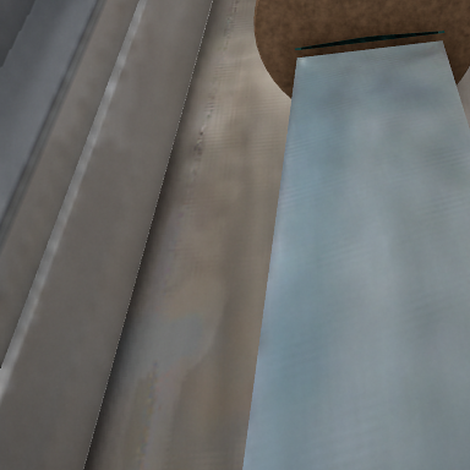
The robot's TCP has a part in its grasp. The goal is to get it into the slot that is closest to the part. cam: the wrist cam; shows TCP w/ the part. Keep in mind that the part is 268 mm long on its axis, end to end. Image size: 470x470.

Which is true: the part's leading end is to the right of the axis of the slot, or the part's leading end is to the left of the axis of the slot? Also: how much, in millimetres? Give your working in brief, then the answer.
Leading end at (369, 49), slot at (369, 39)
Gap along the axis ≈ 11.2 mm
Pushed straight in, it lands at (368, 34)
Its miss has a component of 0.3 px left
Scale that way ≈ 2.79 px/mm
Offset = 0.3 / 2.79 = 0.1 mm
So: 0.1 mm left

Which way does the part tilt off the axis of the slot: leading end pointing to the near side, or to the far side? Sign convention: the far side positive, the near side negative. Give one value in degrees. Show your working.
Leading end at (369, 49)
50 mm back along its center line: (378, 158)
If it were straight, that would be at (376, 149)
The difference has a component of 10.1 px to the far side
At about 2.9 px/mm, that's 10.1 / 2.9 = 3.5 mm
Its back end leans asin(3.5 / 50) = 4° that way, so its leading end points to the near side
So: -4

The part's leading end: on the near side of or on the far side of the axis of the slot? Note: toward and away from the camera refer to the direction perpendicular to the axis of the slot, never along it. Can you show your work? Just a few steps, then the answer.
Leading end at (369, 49), slot at (369, 39)
Gap along the axis ≈ 11.2 mm
Pushed straight in, it lands at (368, 34)
Its miss has a component of 4.8 px to the near side
Scale that way ≈ 2.51 px/mm
Offset = 4.8 / 2.51 = 1.9 mm
So: Near side

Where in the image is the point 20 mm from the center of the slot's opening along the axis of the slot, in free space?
(371, 68)

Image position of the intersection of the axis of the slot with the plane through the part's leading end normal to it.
(370, 54)

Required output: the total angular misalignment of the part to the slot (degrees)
4
